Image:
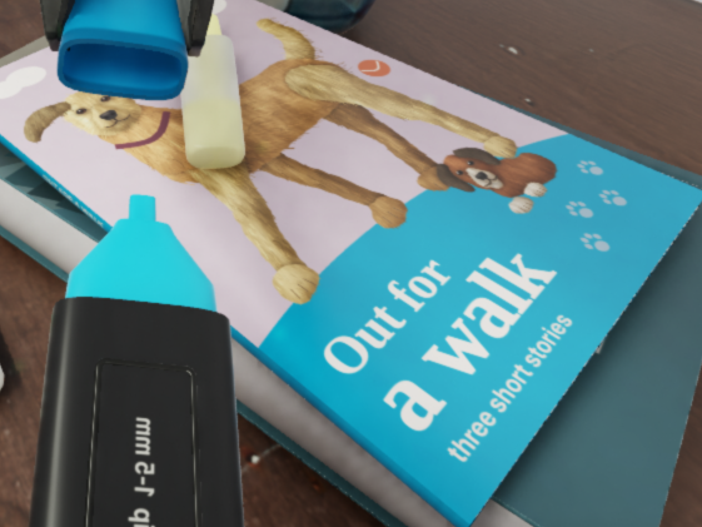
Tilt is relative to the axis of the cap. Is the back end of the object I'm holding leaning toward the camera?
No.
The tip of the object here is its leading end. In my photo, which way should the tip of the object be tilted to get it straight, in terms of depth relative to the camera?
Away from the camera
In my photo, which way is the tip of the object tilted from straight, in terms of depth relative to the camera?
Toward the camera
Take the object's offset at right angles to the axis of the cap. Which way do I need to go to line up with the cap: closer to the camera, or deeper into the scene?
Closer to the camera.
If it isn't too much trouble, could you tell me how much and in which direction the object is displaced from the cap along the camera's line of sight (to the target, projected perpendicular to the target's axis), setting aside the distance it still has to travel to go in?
7.7 mm away from the camera
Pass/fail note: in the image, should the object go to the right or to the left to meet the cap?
To the left
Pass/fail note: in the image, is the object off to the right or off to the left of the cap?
Off to the right
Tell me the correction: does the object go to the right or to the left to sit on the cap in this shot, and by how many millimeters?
To the left, 4.2 millimeters
